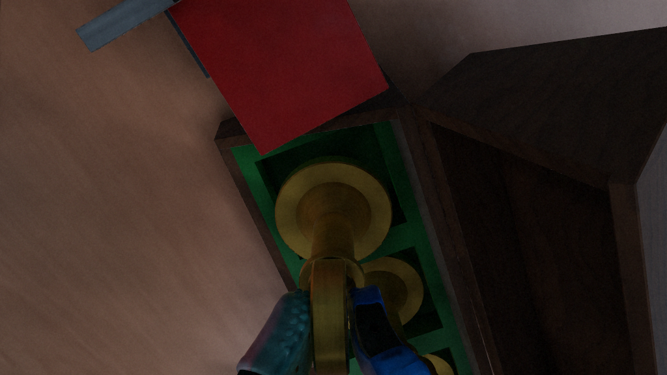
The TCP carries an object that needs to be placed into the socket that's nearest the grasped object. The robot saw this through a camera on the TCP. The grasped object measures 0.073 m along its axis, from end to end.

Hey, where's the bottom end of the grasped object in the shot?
(333, 208)

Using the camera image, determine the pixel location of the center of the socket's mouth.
(333, 193)

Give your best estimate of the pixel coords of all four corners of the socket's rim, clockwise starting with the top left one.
(253, 161), (372, 117), (407, 222), (299, 260)

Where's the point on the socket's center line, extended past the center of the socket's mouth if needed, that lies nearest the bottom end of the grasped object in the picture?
(335, 201)

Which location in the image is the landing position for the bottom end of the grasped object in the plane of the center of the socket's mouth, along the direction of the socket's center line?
(332, 199)

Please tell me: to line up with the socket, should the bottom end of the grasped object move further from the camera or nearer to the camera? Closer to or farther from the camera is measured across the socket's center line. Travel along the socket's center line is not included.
nearer

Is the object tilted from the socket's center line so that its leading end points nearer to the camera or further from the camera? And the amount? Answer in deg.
1 degree further

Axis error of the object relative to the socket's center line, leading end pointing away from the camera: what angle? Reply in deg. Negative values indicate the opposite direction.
+1

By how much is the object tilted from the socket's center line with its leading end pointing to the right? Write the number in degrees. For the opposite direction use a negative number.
+5

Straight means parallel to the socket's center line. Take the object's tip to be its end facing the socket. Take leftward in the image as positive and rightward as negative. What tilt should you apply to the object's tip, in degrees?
5°
